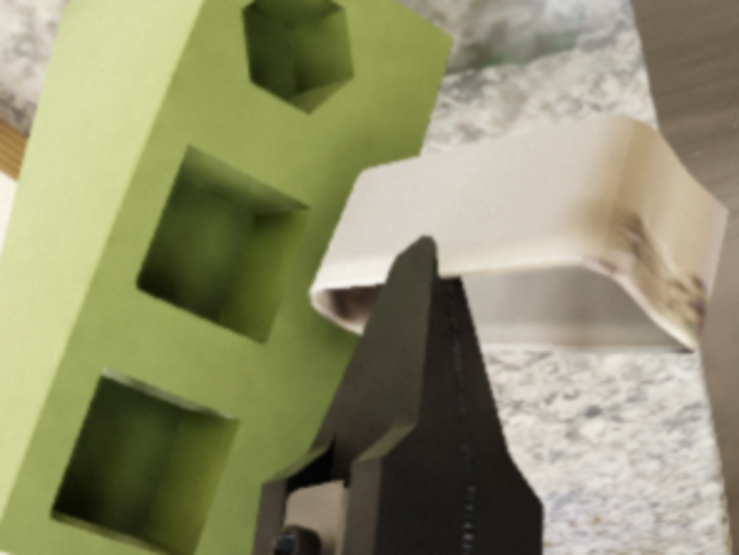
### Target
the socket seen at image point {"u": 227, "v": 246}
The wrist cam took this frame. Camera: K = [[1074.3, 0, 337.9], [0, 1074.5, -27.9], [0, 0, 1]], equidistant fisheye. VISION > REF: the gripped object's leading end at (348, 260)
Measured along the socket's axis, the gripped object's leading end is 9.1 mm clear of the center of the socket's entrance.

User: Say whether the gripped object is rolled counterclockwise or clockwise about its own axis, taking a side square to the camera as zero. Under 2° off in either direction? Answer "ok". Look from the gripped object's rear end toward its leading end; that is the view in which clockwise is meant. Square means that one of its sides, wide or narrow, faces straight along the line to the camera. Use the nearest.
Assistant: Clockwise

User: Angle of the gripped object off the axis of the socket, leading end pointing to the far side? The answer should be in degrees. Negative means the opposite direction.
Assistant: -7

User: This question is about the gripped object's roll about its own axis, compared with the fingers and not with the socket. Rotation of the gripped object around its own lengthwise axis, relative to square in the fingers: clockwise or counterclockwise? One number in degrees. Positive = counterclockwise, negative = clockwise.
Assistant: -7

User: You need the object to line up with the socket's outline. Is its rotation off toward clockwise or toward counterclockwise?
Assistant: It's off toward clockwise.

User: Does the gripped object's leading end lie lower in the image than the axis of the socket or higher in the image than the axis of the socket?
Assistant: Lower

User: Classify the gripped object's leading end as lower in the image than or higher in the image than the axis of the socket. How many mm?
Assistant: Lower, 3.3 mm

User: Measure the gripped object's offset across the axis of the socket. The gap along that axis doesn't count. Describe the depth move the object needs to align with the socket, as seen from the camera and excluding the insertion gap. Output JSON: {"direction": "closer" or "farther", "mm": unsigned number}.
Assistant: {"direction": "closer", "mm": 15.5}

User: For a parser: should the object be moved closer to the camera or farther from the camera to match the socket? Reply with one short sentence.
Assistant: It should be moved closer to the camera.
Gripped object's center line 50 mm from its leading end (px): (628, 239)
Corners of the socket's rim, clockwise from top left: (188, 143), (312, 208), (265, 345), (133, 287)
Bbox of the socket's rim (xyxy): [133, 143, 312, 345]
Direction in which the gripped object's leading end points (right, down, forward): [-0.66, 0.23, 0.72]
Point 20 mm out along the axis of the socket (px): (298, 240)
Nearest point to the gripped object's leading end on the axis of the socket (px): (257, 244)
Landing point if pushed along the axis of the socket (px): (314, 262)
